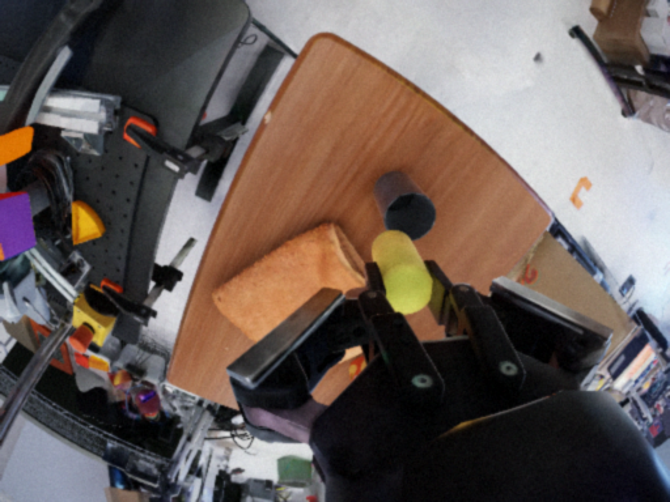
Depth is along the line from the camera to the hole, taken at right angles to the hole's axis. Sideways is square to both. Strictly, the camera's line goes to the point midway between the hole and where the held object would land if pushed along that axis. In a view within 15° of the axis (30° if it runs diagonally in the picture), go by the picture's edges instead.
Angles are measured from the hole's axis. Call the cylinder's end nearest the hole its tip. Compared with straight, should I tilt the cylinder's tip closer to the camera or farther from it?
Closer to the camera.
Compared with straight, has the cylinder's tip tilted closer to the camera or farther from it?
Farther from the camera.
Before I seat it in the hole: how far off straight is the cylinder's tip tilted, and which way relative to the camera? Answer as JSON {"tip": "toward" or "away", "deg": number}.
{"tip": "away", "deg": 11}
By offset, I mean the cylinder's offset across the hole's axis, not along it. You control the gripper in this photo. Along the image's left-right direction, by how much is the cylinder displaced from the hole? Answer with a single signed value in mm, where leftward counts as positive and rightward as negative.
+22.7 mm
